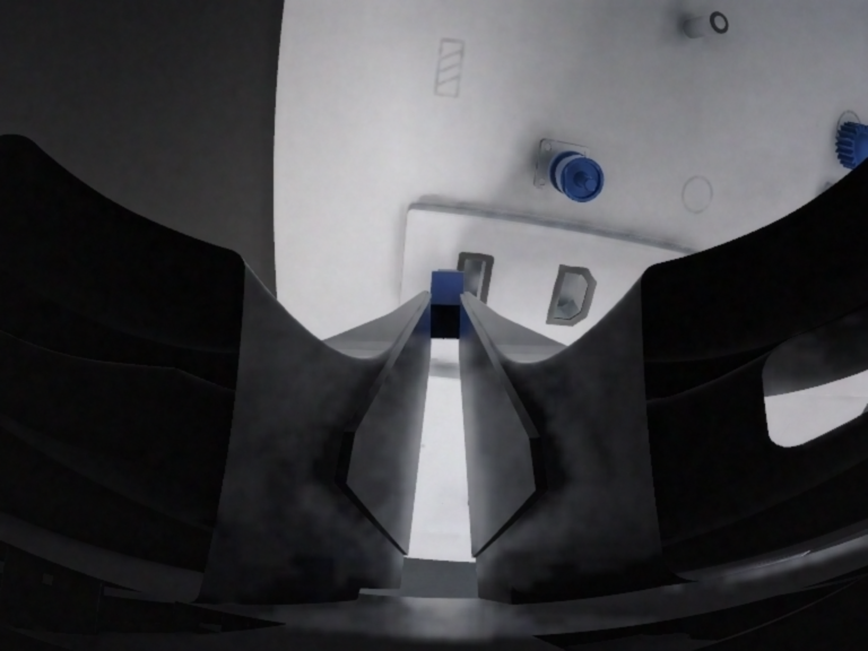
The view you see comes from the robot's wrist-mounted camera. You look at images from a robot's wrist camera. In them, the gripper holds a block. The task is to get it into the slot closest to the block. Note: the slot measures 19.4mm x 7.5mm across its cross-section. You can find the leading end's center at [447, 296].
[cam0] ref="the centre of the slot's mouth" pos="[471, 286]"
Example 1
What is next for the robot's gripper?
Tilt the block's tail end 10° away from the camera, pivoting on its leading end. Twist it 6° clockwise, as seen from its tail end. Move the block 8.5 mm right and 1.2 mm away from the camera. Then slide it straight in.
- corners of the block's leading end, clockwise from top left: [437, 269], [458, 269], [456, 323], [436, 322]
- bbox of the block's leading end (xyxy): [436, 269, 458, 323]
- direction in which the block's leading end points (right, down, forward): [0.04, -0.32, 0.95]
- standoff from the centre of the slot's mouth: 10.3 mm
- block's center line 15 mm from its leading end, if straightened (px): [447, 317]
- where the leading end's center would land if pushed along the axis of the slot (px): [447, 284]
